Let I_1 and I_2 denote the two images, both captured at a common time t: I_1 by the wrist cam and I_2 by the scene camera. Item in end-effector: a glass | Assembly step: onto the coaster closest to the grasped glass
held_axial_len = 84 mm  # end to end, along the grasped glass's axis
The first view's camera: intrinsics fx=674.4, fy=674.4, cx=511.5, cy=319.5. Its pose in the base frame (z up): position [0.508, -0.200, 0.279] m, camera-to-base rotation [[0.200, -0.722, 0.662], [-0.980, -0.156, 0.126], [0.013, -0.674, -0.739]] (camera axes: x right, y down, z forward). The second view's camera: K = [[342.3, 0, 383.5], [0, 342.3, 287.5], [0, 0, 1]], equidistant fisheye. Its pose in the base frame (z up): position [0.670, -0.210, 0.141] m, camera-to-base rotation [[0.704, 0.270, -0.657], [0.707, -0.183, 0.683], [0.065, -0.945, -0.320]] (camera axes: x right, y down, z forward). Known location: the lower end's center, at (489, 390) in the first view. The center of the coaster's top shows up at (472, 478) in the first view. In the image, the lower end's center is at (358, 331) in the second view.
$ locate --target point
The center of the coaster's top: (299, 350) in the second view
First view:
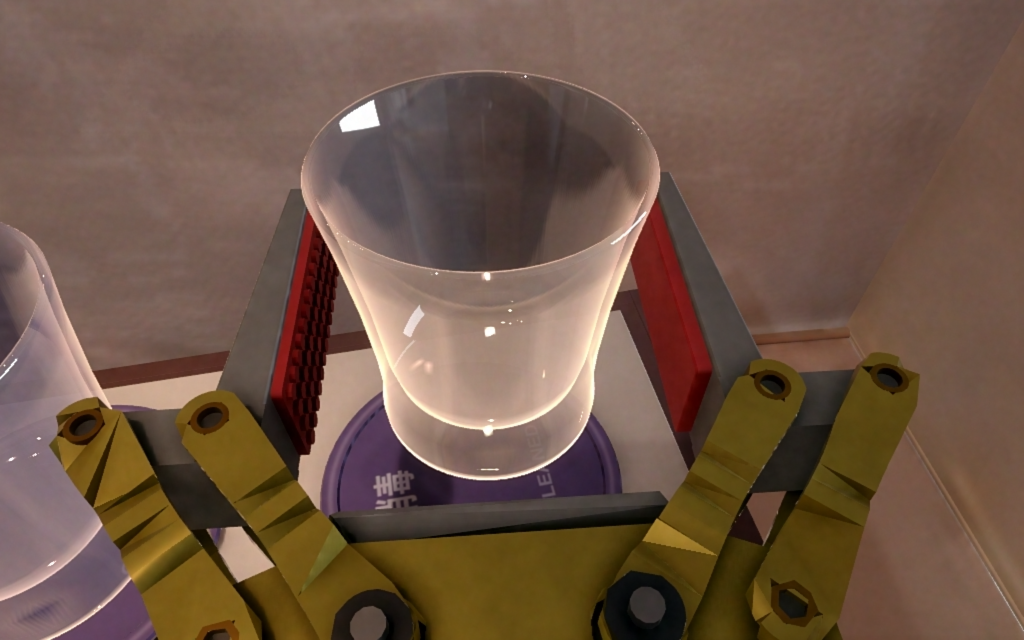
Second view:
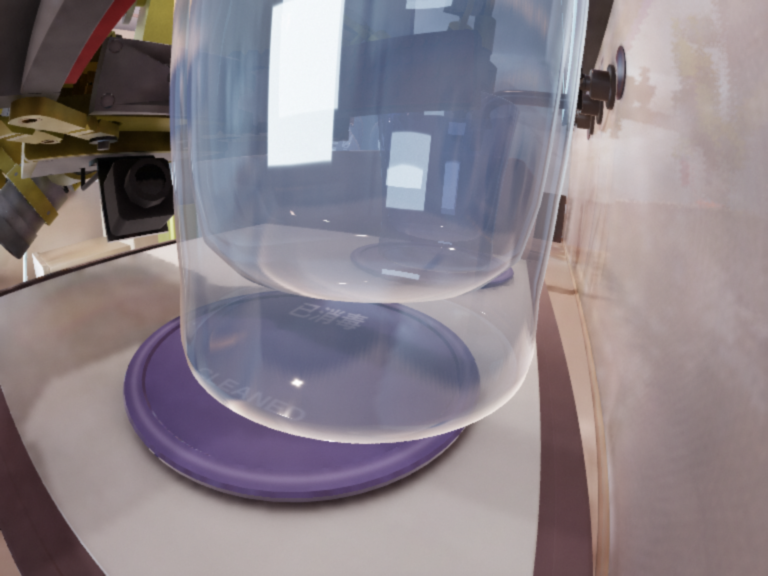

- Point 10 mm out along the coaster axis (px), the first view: (471, 461)
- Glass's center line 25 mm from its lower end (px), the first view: (487, 336)
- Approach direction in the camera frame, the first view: [-0.01, 0.67, 0.74]
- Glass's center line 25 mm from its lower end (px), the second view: (365, 194)
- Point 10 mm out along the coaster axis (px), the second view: (297, 314)
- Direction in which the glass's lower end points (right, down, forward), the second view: [-0.07, 0.95, 0.32]
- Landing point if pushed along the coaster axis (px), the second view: (356, 393)
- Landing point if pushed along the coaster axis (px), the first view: (489, 417)
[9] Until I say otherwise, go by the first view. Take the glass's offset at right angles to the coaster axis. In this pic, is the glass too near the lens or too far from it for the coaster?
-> Too far
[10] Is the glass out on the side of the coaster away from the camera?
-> Yes
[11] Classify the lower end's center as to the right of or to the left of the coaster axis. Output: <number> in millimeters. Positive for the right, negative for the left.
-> +6.0
